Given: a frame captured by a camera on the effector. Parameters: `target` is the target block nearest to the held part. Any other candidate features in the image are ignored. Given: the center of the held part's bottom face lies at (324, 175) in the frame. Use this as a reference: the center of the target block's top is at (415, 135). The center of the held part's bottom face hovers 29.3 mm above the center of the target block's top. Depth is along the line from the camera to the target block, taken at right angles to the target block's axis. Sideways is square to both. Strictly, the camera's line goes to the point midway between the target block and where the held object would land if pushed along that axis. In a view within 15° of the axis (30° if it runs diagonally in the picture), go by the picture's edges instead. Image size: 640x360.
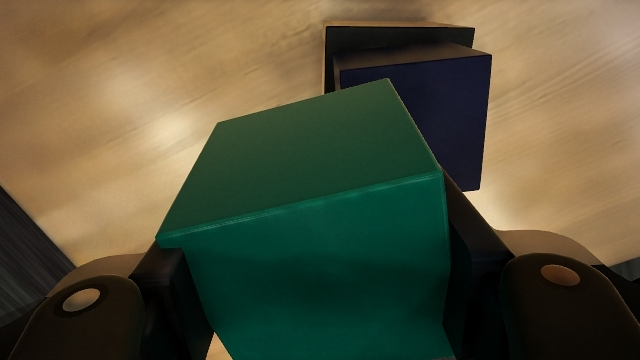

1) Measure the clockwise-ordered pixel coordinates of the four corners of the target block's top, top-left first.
(338, 69), (494, 53), (481, 191), (348, 204)
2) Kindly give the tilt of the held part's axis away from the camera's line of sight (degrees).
31
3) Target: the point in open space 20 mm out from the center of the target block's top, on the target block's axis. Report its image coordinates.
(431, 156)
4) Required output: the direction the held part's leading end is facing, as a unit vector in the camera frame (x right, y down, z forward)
[-0.02, -0.53, 0.85]
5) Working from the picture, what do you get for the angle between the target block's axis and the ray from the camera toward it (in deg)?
24
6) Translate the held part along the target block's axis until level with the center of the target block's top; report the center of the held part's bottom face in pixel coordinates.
(321, 140)
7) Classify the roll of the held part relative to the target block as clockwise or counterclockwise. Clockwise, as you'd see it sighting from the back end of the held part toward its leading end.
Counterclockwise
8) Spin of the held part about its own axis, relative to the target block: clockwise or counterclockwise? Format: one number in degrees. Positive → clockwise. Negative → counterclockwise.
-9
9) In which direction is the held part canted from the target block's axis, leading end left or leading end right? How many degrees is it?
3° right
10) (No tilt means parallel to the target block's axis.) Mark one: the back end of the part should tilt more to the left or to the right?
right
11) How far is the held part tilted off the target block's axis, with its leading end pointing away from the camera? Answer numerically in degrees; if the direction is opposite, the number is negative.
-6
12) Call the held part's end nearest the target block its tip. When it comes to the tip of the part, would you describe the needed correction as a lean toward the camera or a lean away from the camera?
Away
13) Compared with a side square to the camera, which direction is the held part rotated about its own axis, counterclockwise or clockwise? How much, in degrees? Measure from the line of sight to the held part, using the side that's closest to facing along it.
12° counterclockwise
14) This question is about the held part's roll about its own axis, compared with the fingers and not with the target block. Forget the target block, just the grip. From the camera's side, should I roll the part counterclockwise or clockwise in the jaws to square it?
clockwise
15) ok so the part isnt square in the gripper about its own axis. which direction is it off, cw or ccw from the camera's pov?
ccw
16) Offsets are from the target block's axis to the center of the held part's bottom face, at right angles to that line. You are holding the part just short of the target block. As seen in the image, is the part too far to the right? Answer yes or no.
No
